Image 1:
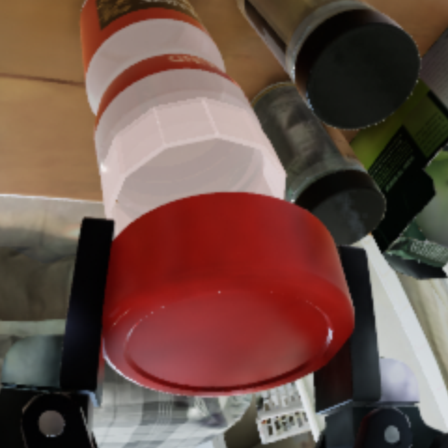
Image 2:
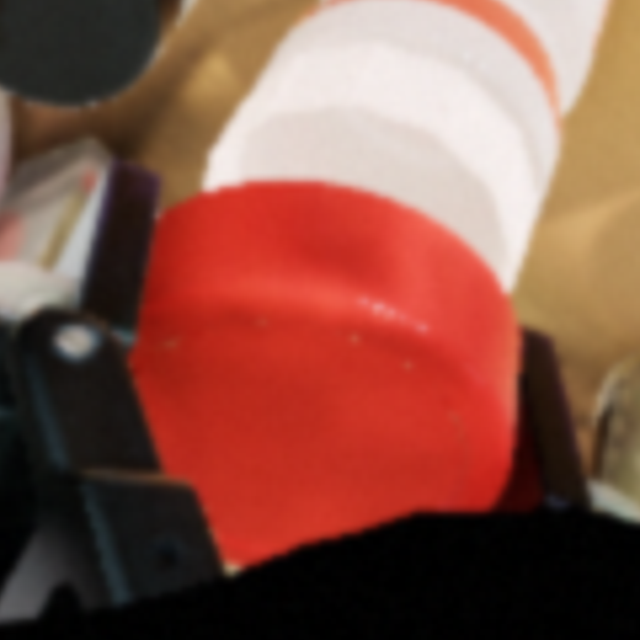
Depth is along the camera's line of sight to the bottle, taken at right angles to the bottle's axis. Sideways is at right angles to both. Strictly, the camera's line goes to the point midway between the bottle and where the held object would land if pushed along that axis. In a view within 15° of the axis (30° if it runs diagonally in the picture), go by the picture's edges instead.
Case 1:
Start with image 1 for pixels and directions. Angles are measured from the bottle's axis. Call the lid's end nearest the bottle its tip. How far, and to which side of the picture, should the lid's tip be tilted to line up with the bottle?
8.9° to the left
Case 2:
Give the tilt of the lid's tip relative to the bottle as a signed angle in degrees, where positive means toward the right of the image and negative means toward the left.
+8.9°
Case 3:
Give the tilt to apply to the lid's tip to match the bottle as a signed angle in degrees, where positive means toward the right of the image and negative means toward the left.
-8.9°
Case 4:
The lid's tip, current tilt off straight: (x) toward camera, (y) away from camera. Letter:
y
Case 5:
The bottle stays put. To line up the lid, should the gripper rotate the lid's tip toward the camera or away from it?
Rotate the tip 4.6° toward the camera.
